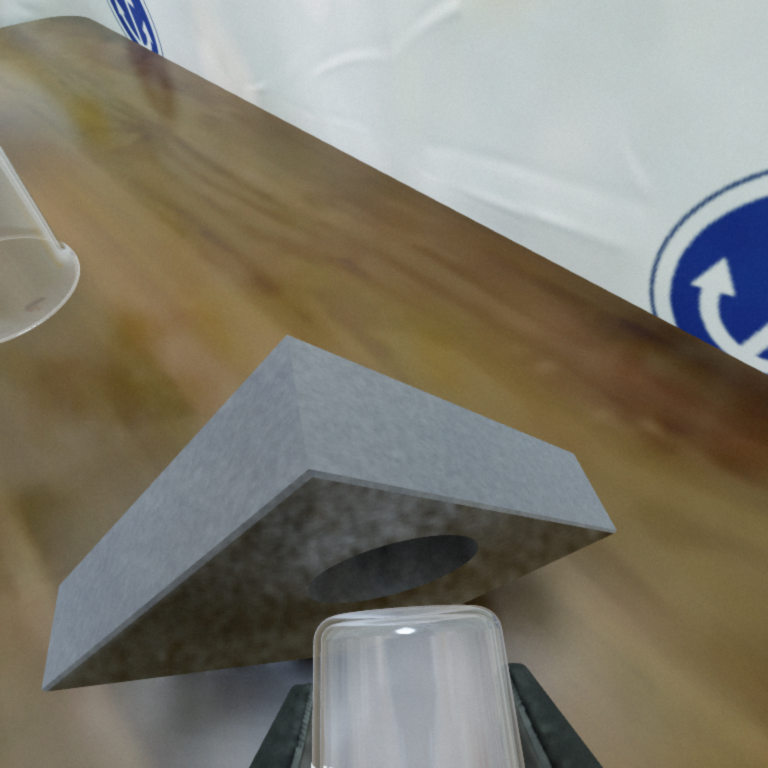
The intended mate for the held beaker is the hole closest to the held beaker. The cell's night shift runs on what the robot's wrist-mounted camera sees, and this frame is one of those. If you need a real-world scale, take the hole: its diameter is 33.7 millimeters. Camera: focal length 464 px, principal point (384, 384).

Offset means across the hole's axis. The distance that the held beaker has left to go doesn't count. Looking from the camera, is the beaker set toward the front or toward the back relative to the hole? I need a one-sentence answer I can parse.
It is set toward the front.
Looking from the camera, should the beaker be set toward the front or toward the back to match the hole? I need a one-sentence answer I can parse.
It should be set toward the back.
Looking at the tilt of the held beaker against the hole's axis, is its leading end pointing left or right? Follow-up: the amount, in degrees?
10.9° right
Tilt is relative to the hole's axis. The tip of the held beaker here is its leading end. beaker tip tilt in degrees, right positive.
10.9
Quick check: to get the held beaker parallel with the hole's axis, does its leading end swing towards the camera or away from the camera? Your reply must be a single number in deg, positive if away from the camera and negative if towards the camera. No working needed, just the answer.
6.9
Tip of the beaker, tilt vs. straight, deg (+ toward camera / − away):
6.9°
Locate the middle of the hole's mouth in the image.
(394, 572)
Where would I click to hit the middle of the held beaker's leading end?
(405, 612)
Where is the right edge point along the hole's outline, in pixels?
(478, 548)
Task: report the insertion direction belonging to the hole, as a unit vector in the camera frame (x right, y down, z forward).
[-0.24, -0.77, 0.59]
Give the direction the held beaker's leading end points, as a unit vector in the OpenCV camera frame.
[-0.06, -0.87, 0.50]
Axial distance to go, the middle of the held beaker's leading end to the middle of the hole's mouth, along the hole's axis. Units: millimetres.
7.8 mm
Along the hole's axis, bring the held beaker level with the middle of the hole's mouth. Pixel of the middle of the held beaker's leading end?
(394, 567)
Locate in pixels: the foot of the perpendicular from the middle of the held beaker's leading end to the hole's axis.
(405, 615)
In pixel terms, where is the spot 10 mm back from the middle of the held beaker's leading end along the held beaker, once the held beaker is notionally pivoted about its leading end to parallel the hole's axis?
(422, 676)
